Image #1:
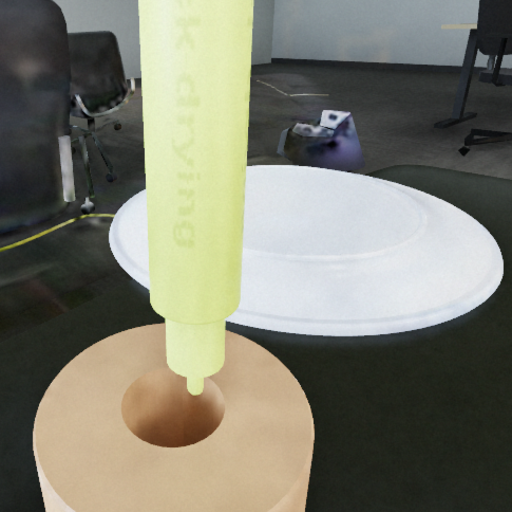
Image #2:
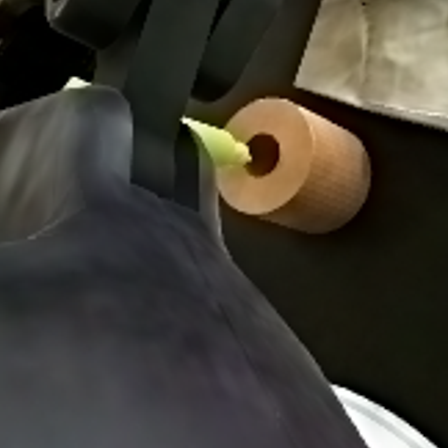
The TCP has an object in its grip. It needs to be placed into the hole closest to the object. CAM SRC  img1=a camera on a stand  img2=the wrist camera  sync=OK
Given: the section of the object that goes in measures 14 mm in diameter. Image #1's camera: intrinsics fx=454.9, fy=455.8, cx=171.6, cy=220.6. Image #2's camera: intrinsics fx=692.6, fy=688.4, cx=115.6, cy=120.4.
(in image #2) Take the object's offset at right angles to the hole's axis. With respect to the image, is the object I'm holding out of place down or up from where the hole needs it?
down
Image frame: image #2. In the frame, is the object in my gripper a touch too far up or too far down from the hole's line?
down
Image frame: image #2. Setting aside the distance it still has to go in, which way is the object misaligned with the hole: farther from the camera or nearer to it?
Farther
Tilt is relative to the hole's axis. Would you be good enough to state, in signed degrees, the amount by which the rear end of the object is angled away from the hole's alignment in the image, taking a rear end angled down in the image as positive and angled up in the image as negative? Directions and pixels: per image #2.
+1.7°
